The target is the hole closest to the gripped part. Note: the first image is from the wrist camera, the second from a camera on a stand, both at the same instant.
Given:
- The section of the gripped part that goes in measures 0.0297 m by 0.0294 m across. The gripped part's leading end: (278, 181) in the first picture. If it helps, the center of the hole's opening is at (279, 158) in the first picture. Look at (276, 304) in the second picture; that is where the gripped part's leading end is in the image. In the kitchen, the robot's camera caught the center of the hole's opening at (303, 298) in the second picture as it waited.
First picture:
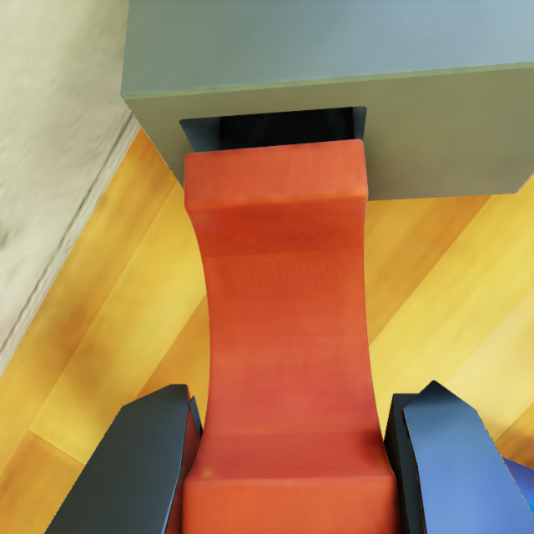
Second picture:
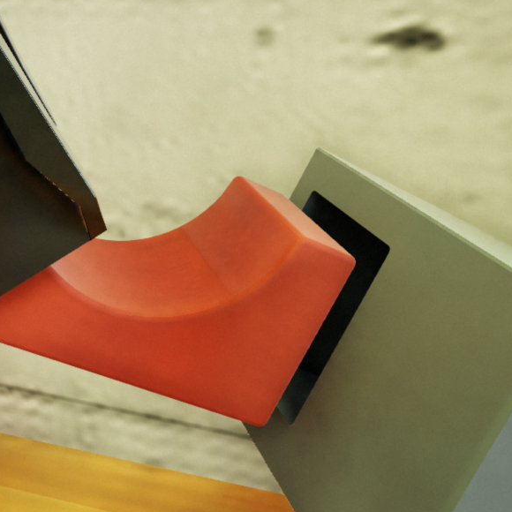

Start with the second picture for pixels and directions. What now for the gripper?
Shift the gripped part 2 mm up in the image and 1 mm towards the camera. Then guide it straight in.
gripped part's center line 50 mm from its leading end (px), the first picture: (291, 459)
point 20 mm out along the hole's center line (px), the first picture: (280, 259)
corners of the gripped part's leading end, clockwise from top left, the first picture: (183, 150), (363, 135), (351, 205), (217, 214)
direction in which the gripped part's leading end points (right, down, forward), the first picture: [-0.04, -0.96, 0.27]
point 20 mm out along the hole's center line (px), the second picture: (195, 251)
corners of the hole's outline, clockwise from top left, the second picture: (313, 189), (391, 247), (290, 427), (231, 339)
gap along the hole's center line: 3 mm
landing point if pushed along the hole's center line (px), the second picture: (294, 311)
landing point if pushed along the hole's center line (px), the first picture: (278, 165)
